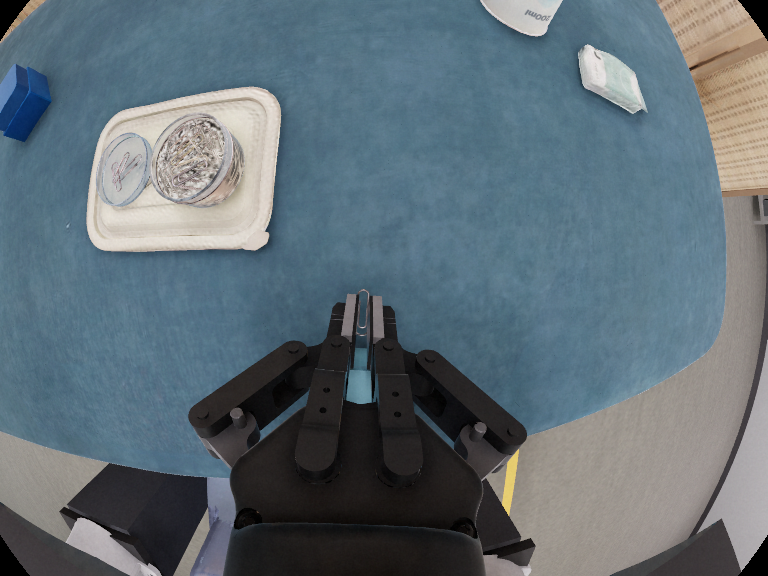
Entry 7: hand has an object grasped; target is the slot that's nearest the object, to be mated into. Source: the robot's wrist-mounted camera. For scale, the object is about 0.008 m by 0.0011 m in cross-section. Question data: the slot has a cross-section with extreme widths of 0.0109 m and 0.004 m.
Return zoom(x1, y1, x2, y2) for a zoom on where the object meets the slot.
zoom(290, 270, 410, 390)
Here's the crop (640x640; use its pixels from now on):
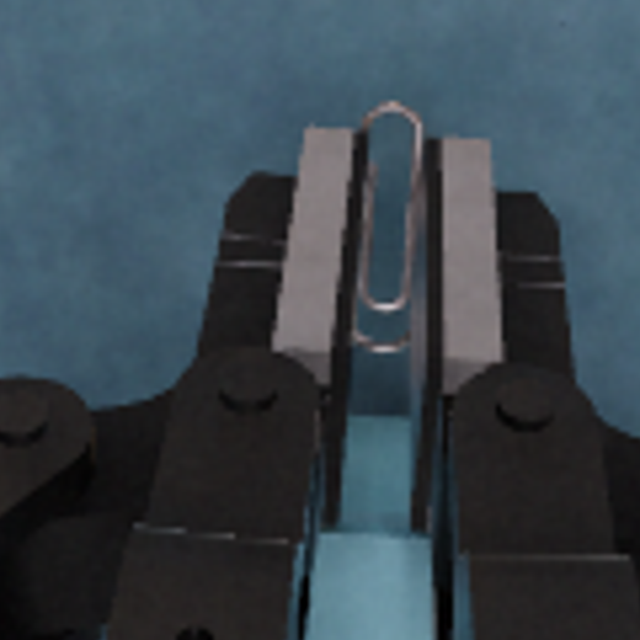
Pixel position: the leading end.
[380, 352]
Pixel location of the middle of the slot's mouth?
[370, 518]
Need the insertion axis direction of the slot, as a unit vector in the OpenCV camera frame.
[-0.08, 0.99, 0.09]
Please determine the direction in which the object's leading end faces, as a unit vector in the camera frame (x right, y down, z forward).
[-0.08, 0.98, 0.20]
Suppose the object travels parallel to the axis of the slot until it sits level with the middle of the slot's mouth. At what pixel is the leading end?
[370, 505]
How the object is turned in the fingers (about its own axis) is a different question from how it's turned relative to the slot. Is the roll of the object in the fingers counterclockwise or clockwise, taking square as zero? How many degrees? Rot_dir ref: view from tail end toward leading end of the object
Hard to tell from this view: somewhere between 5.0 deg clockwise and 29.0 deg counterclockwise. A closer look or another angle would help.
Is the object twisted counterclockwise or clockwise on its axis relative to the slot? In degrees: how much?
Hard to tell from this view: probably between 22.0 deg clockwise and 13.0 deg counterclockwise. I'd look again from closer, or from another side.
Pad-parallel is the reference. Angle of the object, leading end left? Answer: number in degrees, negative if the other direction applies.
-0.4
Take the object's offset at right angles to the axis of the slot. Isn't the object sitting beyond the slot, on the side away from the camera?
Yes
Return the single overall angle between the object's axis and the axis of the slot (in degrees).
6.3
